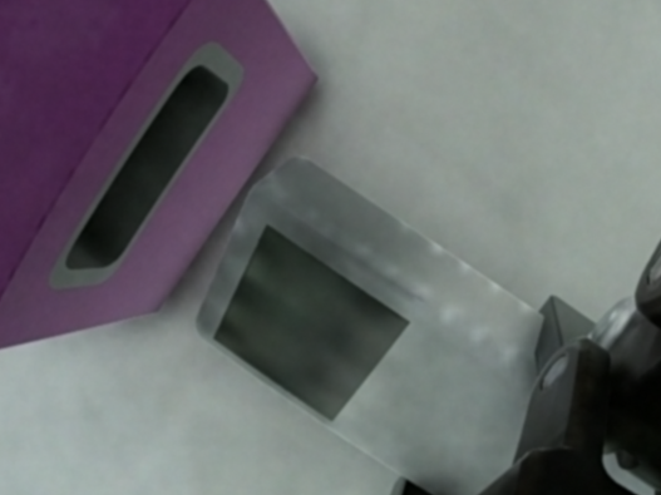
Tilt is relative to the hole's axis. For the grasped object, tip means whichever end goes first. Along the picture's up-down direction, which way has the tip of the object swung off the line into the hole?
Downward
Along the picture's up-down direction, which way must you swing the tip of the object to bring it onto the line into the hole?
Upward
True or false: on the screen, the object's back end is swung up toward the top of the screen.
True
